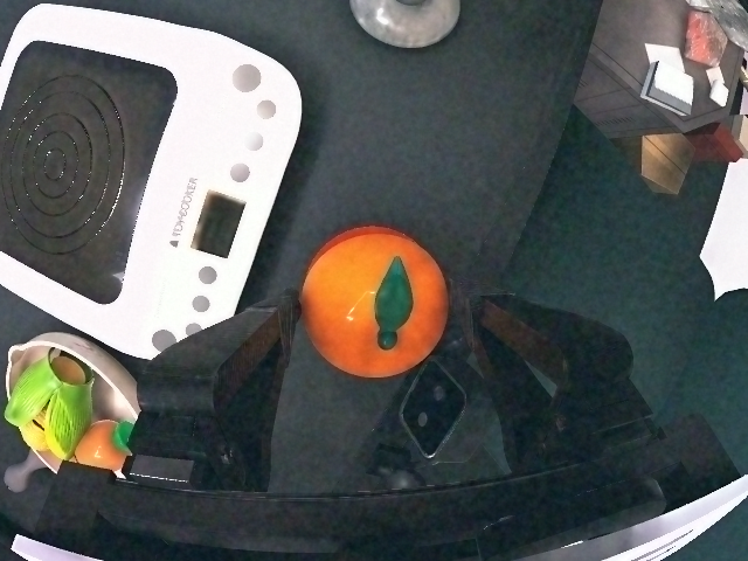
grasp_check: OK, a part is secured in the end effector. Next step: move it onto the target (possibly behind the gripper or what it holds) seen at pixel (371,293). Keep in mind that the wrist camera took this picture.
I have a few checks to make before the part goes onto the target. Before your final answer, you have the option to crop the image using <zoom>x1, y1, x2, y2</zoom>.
<zoom>230, 210, 470, 450</zoom>
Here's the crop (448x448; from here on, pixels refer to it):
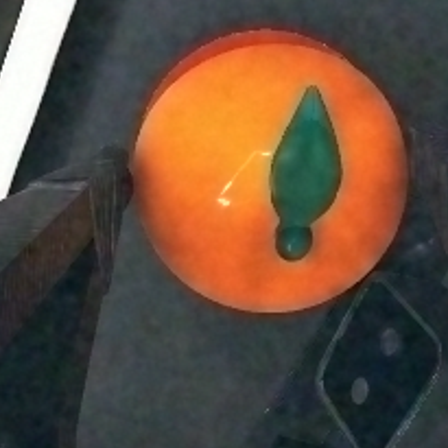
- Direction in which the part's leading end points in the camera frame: [-0.11, -0.43, 0.90]
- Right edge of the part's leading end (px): (399, 134)
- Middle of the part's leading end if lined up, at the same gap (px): (270, 174)
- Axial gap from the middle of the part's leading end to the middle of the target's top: 14 mm

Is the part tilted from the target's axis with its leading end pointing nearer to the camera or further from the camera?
Nearer
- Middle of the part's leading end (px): (269, 172)
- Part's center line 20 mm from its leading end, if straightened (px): (279, 204)
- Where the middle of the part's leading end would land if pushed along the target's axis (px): (264, 154)
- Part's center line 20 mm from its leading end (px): (281, 221)
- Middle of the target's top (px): (264, 155)
